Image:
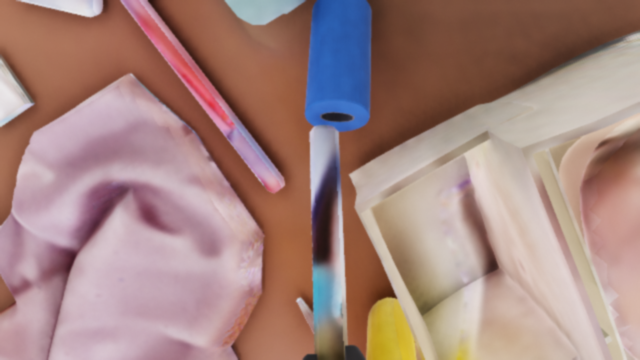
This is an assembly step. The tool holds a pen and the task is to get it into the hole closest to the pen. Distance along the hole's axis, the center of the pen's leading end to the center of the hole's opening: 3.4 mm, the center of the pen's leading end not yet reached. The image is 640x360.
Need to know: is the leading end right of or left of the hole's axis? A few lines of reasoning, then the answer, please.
Leading end at (323, 127), hole at (337, 117)
Gap along the axis ≈ 3.4 mm
Pushed straight in, it lands at (324, 117)
Its miss has a component of 12.8 px left
Scale that way ≈ 3.19 px/mm
Offset = 12.8 / 3.19 = 4.0 mm
Answer: Left
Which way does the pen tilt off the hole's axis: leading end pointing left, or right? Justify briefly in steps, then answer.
Leading end at (323, 127)
50 mm back along its center line: (328, 292)
If it were straight, that would be at (314, 292)
The difference has a component of 14.1 px right
At about 3.68 px/mm, that's 14.1 / 3.68 = 3.8 mm
Its rear end leans asin(3.8 / 50) = 4° that way, so its leading end points left
Answer: Left
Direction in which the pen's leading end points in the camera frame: [-0.02, -0.94, 0.33]
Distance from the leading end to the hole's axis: 4.1 mm
